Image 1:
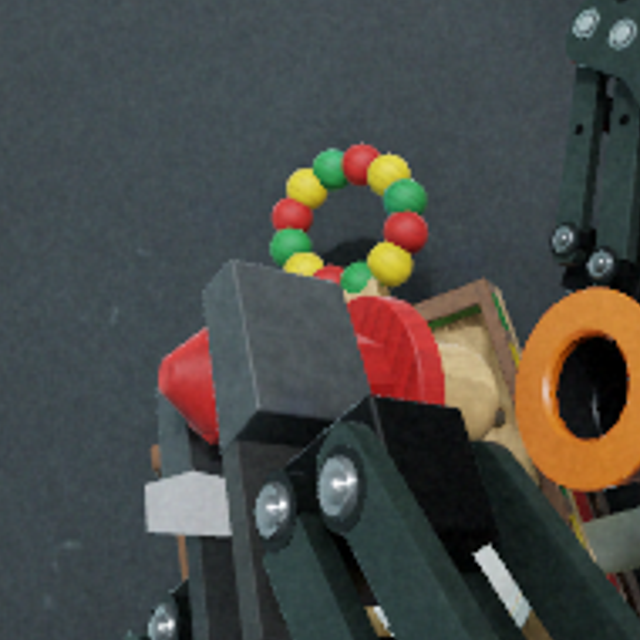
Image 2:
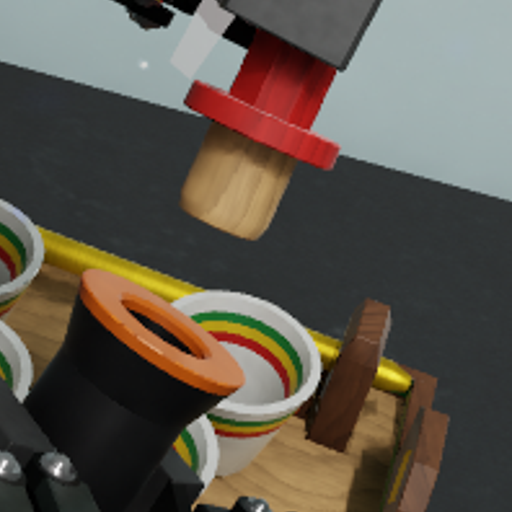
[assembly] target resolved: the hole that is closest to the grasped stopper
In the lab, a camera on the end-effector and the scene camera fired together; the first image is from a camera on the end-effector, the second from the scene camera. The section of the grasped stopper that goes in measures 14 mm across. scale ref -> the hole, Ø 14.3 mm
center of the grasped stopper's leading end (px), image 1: (465, 398)
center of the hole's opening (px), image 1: (583, 385)
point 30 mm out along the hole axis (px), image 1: (410, 328)
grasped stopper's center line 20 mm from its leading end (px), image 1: (347, 389)
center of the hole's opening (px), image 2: (165, 325)
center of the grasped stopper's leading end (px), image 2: (217, 223)
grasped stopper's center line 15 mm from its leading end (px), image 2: (259, 130)
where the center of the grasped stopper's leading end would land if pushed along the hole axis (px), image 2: (159, 306)
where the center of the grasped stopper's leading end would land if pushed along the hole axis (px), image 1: (547, 422)
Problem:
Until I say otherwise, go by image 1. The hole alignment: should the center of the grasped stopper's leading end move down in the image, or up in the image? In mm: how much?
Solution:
6.4 mm up
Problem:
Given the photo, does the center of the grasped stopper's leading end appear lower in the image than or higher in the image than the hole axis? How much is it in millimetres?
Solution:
6.4 mm lower
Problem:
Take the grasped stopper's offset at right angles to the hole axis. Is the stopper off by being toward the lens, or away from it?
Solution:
Away from the lens, 5.2 mm.
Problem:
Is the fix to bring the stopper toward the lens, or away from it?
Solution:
Toward the lens, 5.2 mm.
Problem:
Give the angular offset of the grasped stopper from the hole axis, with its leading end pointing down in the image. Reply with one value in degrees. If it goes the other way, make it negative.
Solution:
-9
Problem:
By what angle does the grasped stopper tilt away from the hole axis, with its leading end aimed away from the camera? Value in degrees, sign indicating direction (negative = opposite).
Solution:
5
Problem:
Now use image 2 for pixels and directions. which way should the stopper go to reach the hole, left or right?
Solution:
right
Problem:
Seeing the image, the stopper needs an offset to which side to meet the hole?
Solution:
The right
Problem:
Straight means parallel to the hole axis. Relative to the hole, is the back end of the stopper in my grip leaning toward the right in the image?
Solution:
No
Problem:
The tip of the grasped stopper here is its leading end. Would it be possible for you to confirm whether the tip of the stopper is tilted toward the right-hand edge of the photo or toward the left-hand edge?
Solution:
It is tilted toward the right-hand edge.
